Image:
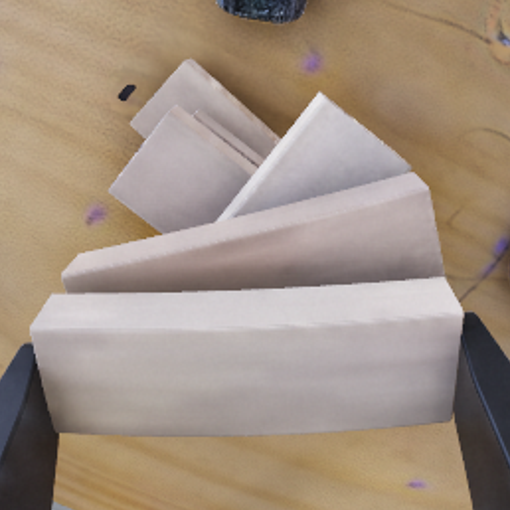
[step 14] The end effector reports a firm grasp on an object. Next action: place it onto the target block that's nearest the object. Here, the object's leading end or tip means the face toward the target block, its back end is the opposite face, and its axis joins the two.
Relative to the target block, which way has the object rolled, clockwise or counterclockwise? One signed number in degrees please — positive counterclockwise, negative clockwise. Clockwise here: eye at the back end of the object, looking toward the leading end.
-11
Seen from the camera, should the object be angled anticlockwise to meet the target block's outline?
Yes
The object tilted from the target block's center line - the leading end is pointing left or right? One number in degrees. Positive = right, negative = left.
-1
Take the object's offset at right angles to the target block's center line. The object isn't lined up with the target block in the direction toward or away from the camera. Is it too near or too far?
Too far
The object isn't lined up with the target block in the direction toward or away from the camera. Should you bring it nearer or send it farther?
Nearer
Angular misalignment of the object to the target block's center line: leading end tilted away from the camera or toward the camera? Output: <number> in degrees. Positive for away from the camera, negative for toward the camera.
-5
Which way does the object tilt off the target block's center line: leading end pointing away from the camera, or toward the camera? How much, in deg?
5 degrees toward
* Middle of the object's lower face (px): (248, 343)
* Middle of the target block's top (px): (254, 292)
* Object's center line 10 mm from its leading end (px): (247, 372)
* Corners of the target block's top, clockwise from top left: (57, 273), (429, 184), (450, 301), (96, 379)
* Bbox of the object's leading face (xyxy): [52, 274, 444, 393]
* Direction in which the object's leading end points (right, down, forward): [0.08, -0.24, 0.97]
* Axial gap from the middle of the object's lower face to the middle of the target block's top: 5.1 mm
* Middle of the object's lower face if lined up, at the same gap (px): (253, 302)
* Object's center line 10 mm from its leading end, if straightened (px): (247, 368)
